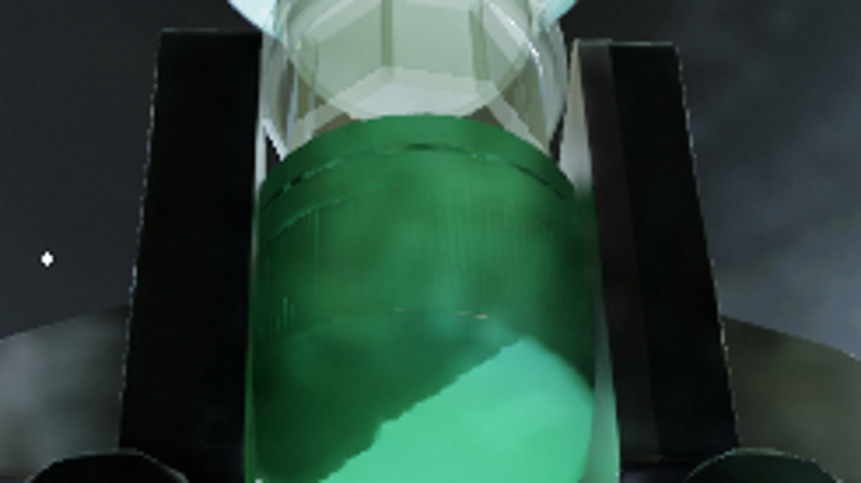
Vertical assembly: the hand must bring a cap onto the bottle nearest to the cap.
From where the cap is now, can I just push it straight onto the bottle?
No. Tilt the cap's back end 14.5 degrees nearer to the camera, pivoting on its leading end. Then guide it straight on.
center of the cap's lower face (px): [414, 238]
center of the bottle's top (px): [415, 186]
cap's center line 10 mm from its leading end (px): [418, 342]
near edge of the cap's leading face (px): [410, 111]
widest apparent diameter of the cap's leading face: 343 px
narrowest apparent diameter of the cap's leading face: 238 px
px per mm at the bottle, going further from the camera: 11.5
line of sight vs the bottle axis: 30.1 degrees
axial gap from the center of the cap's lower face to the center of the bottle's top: 6.4 mm
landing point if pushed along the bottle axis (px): [413, 193]
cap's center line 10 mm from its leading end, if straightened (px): [416, 314]
